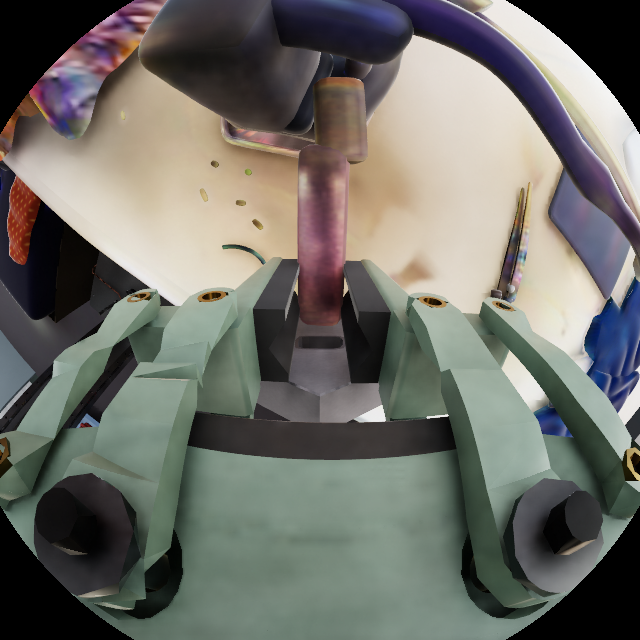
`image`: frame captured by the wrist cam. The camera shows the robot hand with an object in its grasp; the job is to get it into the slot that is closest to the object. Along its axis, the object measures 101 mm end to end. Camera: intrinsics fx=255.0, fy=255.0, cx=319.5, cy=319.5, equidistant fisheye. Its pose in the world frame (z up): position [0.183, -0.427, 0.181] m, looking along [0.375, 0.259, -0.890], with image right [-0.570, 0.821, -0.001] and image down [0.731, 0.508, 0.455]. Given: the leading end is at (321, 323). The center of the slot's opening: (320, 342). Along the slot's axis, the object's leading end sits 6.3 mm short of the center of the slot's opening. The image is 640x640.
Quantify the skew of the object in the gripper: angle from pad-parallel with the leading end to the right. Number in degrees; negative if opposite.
1
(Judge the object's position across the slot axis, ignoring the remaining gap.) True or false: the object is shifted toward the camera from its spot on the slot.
False
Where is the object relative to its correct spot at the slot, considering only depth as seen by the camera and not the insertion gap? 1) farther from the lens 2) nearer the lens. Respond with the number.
1
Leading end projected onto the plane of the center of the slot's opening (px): (321, 336)
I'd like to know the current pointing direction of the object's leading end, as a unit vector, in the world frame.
[0.83, 0.56, -0.01]
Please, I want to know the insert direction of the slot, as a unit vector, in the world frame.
[0.82, 0.57, 0.00]
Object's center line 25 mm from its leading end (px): (322, 267)
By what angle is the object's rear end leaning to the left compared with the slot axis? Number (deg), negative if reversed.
0
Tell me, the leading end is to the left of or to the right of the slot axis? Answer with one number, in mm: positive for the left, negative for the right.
-0.3
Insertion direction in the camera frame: [0.00, 0.89, 0.46]
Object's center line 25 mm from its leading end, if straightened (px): (321, 267)
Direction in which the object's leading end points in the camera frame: [-0.01, 0.89, 0.46]
